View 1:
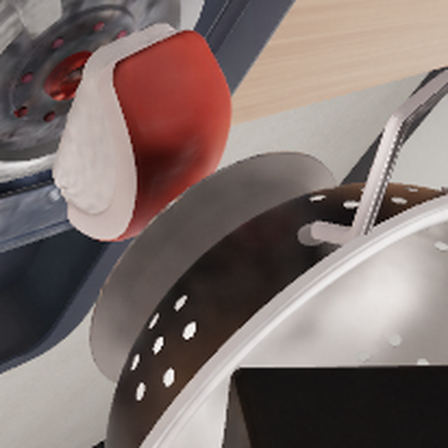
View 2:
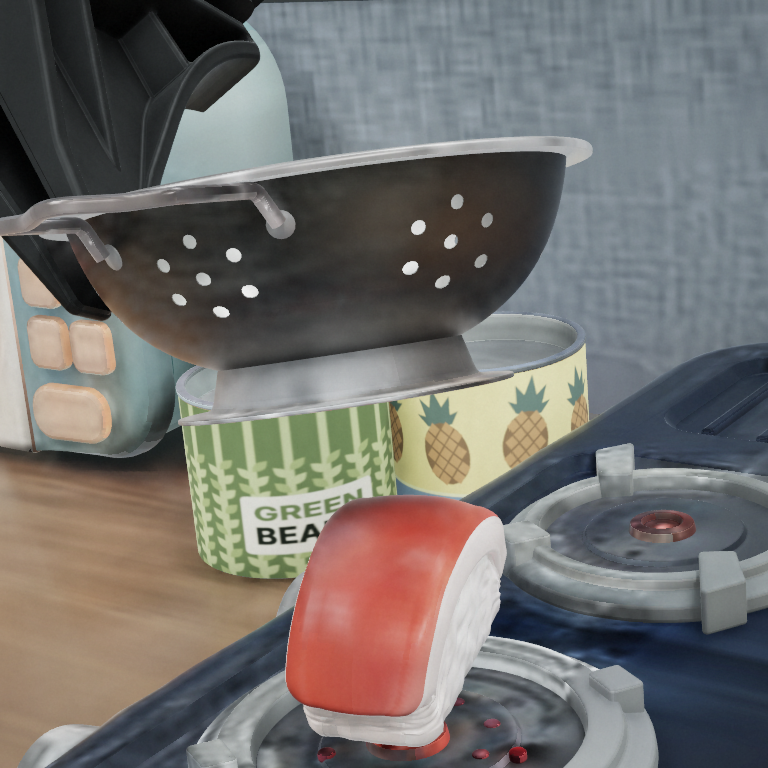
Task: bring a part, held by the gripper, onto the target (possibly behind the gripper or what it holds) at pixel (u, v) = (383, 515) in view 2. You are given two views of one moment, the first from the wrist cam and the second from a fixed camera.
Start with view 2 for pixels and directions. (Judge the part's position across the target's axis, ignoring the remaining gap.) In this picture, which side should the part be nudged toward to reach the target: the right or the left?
It should be nudged toward the right.
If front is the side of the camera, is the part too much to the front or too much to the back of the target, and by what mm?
Too much to the back, 5.7 mm.
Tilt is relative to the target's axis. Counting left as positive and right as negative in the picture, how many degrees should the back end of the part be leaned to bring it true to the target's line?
-3°
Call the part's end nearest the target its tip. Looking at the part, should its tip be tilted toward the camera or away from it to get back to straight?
away
